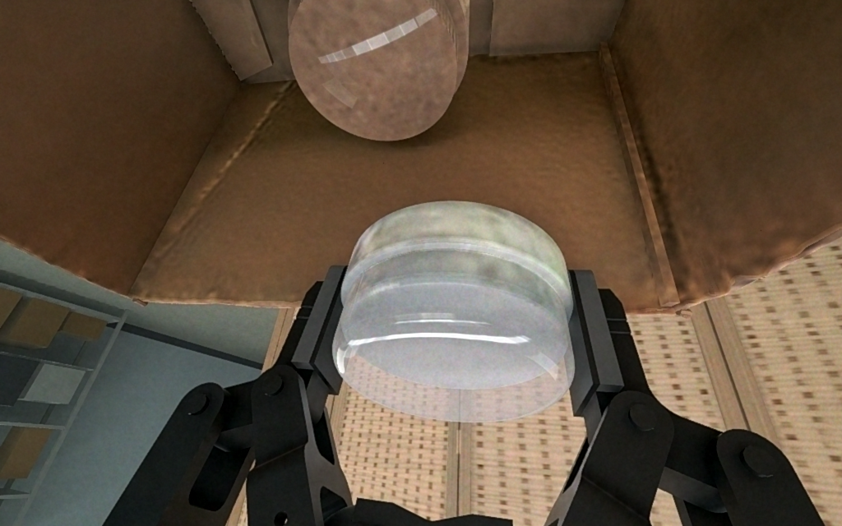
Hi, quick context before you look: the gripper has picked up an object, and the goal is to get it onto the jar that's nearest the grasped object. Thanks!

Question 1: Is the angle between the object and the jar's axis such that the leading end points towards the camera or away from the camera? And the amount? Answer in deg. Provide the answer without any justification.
Away, 11 degrees

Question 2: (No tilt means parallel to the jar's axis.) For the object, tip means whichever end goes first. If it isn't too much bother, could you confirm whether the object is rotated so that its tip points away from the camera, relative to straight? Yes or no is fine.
Yes

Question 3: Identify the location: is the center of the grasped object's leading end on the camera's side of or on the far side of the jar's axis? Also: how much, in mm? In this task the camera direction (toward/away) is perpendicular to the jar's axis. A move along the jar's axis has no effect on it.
Far side, 24 mm

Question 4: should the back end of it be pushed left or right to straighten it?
right

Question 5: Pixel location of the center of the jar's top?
(374, 75)

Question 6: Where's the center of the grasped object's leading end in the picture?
(454, 282)

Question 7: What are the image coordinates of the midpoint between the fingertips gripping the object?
(455, 282)

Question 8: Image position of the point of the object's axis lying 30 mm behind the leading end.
(448, 365)

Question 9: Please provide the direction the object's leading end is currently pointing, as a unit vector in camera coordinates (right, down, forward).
[0.12, -0.76, 0.64]

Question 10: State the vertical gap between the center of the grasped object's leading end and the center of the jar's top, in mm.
69 mm

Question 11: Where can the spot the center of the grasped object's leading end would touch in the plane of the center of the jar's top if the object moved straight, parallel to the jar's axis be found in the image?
(459, 140)

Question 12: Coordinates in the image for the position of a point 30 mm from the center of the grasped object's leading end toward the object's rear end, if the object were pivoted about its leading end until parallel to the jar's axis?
(451, 372)

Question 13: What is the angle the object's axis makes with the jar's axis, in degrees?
12 degrees
